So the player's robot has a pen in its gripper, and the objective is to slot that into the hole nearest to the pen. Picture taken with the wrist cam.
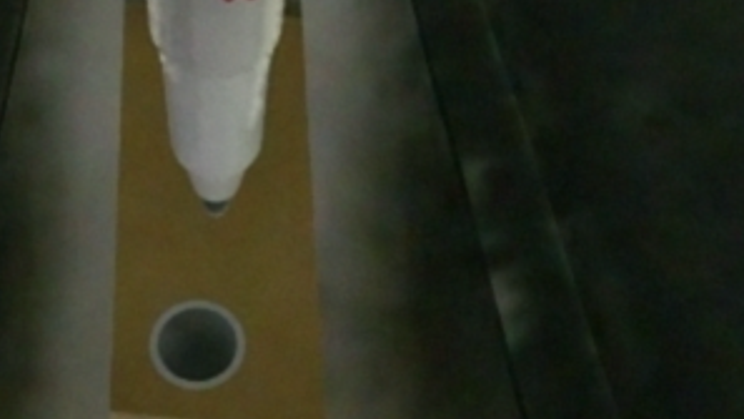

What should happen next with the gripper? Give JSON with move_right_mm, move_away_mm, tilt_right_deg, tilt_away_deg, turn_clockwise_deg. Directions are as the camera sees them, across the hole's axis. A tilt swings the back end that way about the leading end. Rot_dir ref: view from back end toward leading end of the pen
{"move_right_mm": -2.7, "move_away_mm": 0.1, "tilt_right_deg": -1, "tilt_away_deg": 6, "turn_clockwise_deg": 0}
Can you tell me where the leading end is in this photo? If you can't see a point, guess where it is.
[216, 209]
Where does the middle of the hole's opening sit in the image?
[197, 344]
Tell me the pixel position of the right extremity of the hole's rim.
[237, 342]
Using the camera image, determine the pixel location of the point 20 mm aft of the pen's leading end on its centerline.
[215, 117]
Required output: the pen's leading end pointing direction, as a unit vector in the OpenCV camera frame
[0.02, 0.48, 0.87]
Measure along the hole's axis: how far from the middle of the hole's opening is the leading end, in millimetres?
31.0 mm
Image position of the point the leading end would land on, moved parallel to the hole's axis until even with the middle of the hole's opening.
[220, 343]
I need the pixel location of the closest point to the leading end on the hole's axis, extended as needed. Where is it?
[188, 210]
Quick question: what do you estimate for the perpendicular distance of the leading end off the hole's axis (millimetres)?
2.7
